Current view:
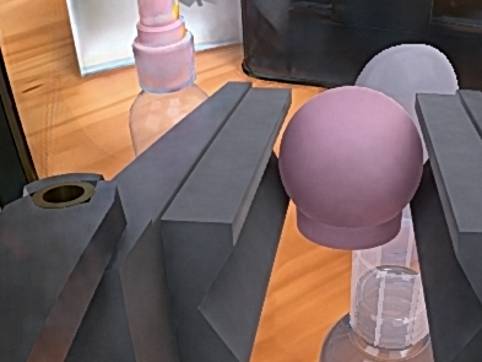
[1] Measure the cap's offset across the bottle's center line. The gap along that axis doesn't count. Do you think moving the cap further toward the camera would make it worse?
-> Yes
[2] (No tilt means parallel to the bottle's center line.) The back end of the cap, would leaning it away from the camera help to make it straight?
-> No
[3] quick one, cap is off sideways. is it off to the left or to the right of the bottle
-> to the left
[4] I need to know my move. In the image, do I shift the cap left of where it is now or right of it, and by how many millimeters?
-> Right of it, 9.7 mm
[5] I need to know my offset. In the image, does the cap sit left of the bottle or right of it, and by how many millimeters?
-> Left of it, 9.7 mm
